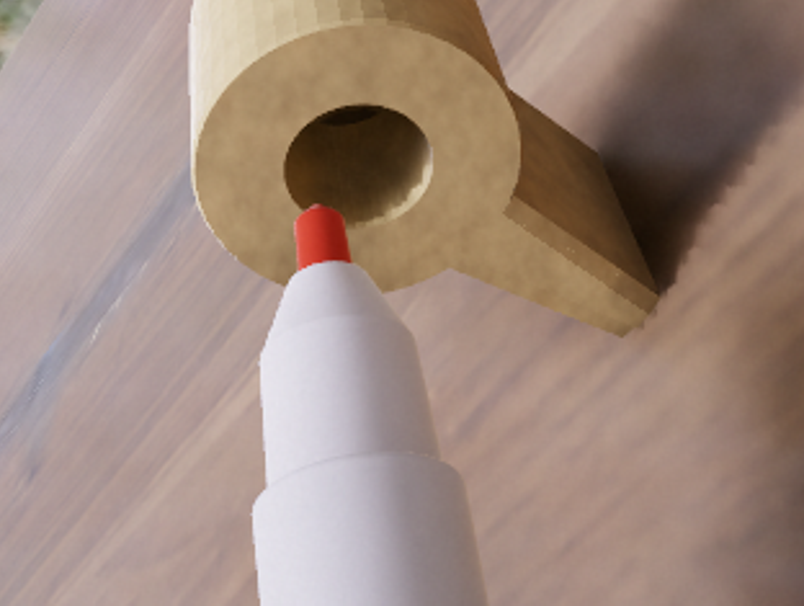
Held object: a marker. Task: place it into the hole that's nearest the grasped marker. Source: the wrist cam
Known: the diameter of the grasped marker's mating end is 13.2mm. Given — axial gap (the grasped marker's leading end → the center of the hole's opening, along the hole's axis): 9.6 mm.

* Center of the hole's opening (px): (358, 167)
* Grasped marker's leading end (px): (316, 203)
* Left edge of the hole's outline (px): (284, 179)
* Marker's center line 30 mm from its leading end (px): (364, 535)
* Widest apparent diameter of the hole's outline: 150 px
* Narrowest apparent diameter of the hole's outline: 123 px
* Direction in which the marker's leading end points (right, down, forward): [-0.12, -0.73, 0.67]
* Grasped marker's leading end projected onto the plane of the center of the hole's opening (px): (308, 142)
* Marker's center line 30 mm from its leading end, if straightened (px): (349, 455)
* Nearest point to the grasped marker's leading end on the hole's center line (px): (369, 229)
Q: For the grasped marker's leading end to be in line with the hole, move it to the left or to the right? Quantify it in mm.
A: Right, 4 mm
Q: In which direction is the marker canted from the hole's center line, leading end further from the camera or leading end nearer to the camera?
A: Nearer
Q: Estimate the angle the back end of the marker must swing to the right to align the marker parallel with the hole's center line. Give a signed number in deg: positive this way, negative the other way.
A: 0
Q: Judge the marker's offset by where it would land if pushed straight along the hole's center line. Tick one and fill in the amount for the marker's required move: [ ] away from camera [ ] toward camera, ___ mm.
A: Away from camera, 4 mm
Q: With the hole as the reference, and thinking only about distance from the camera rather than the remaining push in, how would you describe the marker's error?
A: Closer to the camera than the target
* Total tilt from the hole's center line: 20°
